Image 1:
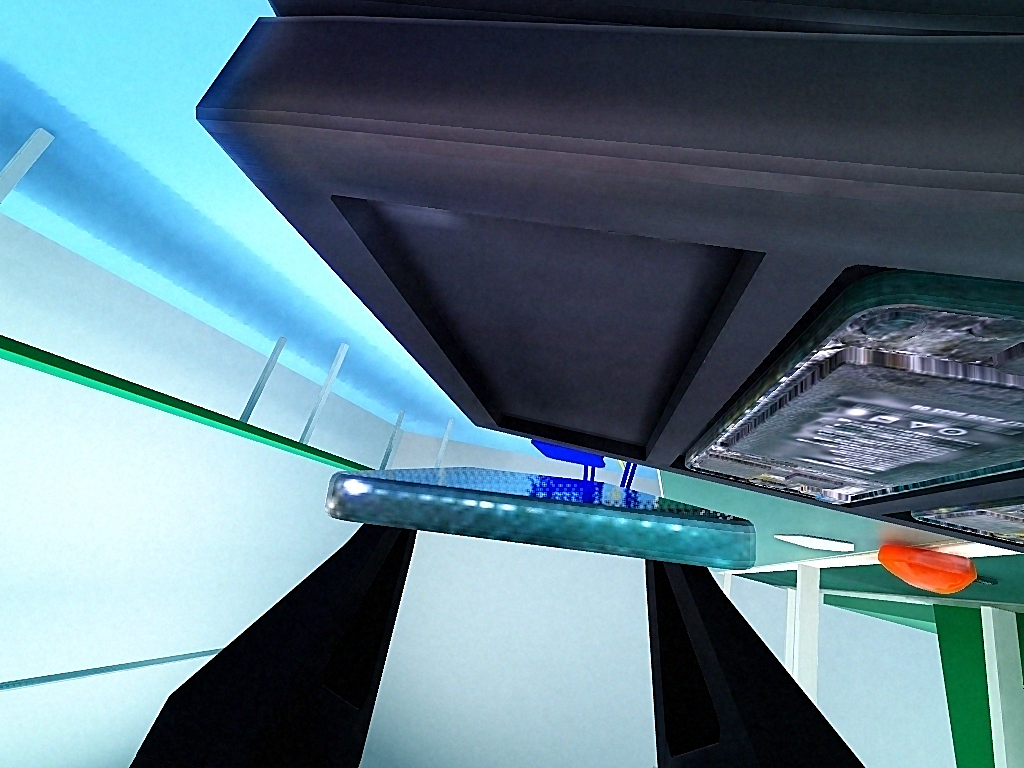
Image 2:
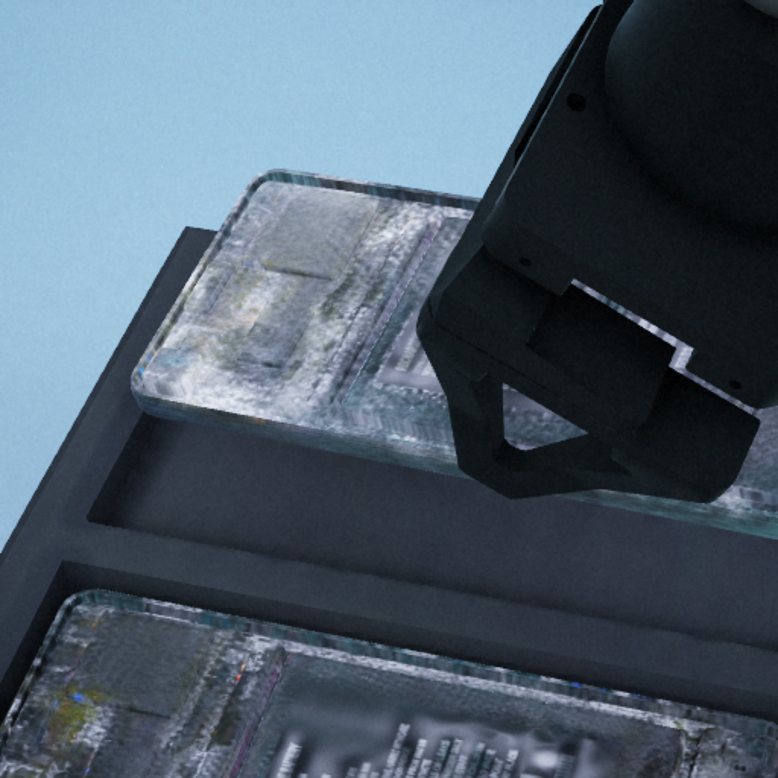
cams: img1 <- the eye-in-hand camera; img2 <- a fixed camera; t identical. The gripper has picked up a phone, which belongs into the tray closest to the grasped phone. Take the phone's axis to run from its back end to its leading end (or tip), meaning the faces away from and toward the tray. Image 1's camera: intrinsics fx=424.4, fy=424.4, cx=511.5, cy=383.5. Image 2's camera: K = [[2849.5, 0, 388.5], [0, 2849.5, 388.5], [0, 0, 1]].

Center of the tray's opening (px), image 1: [558, 386]
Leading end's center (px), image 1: [535, 479]
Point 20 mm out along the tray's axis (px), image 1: [546, 436]
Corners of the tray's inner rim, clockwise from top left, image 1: [329, 195], [779, 232], [645, 459], [498, 427]
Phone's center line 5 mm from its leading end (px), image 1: [533, 494]
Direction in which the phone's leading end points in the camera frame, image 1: [0.11, -0.98, 0.18]
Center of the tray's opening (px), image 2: [514, 462]
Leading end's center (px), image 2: [514, 350]
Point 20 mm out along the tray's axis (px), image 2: [513, 401]
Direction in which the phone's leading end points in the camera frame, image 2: [0.24, 0.65, 0.72]
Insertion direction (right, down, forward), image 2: [0.04, 0.71, 0.70]
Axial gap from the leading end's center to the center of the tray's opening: 0.0362 m
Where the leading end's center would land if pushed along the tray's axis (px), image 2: [515, 463]
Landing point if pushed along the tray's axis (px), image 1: [557, 385]
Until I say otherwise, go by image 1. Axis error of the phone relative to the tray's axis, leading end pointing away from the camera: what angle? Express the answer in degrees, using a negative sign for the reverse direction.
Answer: -9
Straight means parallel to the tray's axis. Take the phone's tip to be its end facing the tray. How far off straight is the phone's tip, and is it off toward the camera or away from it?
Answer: 9°, toward the camera
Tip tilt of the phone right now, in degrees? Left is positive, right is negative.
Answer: +8°
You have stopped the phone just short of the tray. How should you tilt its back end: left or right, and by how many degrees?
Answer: Left, 8°
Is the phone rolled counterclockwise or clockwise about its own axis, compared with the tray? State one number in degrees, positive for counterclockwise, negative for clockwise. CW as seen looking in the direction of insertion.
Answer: -9
